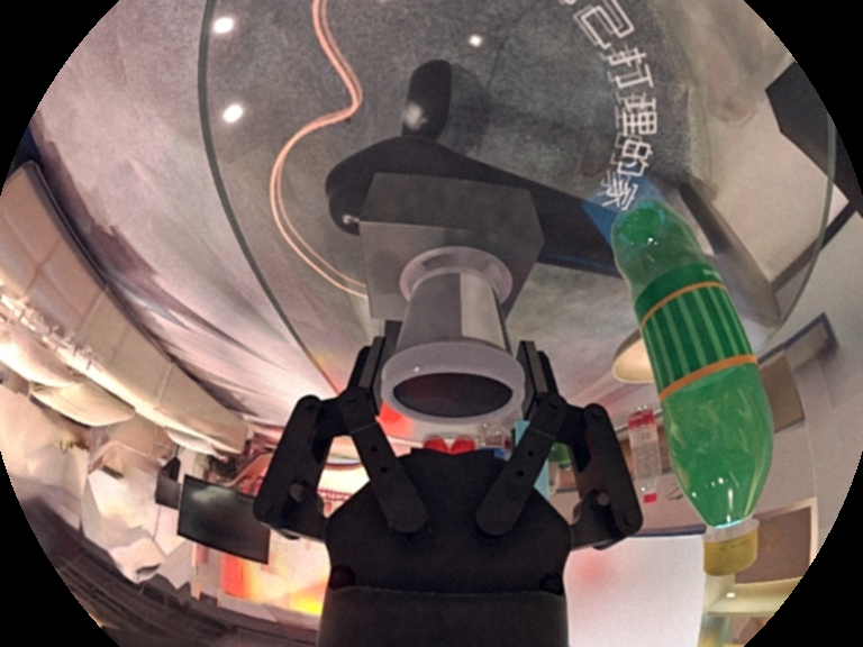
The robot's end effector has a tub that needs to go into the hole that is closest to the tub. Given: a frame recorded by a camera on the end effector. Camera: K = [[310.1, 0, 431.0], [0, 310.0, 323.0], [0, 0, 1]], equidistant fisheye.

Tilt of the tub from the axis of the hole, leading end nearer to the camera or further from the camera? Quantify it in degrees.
6 degrees further
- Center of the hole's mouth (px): [456, 287]
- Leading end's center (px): [454, 296]
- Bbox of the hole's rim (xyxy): [407, 253, 504, 314]
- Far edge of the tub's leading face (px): [454, 322]
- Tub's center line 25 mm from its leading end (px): [454, 329]
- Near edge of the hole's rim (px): [456, 252]
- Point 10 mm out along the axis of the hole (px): [456, 300]
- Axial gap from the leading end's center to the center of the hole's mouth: 7.0 mm
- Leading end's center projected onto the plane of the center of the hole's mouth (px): [454, 287]
